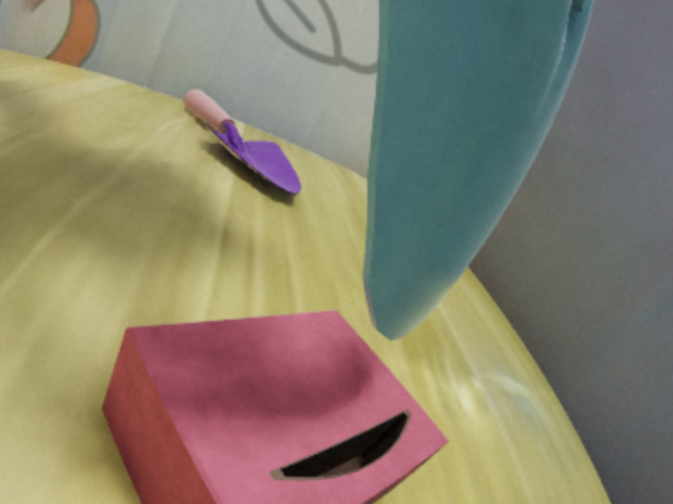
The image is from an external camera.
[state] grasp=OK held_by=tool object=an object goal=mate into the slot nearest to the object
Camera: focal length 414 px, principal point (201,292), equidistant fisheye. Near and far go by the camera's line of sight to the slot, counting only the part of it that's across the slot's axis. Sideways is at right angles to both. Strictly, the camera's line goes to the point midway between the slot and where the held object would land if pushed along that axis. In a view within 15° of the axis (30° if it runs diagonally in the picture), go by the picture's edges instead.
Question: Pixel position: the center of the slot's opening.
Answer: (363,449)

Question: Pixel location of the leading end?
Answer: (395,336)

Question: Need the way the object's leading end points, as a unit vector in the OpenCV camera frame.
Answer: [-0.27, 0.81, 0.52]

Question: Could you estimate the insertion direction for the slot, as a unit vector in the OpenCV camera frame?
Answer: [-0.34, 0.77, 0.54]

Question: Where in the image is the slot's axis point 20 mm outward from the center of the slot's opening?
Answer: (429,380)

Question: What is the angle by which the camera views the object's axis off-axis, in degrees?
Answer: 65°

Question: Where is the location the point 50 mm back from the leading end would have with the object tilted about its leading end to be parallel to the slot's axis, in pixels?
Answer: (549,83)

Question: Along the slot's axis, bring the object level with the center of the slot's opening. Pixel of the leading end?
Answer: (337,408)

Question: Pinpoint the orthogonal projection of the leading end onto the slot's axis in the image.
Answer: (430,380)

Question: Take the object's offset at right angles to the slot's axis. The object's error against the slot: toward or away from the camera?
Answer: Away

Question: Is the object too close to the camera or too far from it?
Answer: Too far
